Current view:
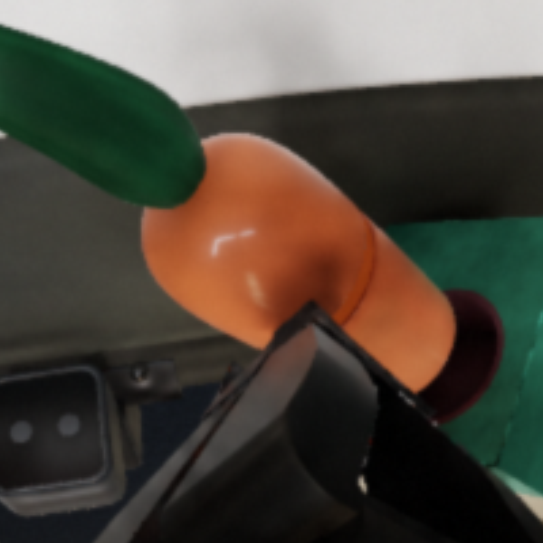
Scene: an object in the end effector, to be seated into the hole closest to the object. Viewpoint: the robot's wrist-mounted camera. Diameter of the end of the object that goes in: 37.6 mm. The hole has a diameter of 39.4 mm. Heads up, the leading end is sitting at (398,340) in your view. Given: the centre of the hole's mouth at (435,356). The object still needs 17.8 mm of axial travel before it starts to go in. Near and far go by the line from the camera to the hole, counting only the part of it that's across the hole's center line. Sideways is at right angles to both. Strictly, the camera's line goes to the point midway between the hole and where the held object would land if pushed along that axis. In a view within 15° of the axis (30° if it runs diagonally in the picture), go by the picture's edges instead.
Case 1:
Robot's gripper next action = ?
Tilt the object's rear end 5° away from the camera, pivoting on its leading end. Move the object 0.26 cm up in the image and 0.24 cm away from the camera. Then guide it straight in.
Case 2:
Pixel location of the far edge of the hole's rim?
(396,327)
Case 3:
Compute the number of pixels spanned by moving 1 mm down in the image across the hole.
3.6
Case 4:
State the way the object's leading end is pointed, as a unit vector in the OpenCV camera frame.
[0.56, 0.42, 0.71]
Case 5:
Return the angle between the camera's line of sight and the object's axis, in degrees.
41°
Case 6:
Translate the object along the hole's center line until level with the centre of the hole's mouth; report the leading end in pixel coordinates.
(435,367)
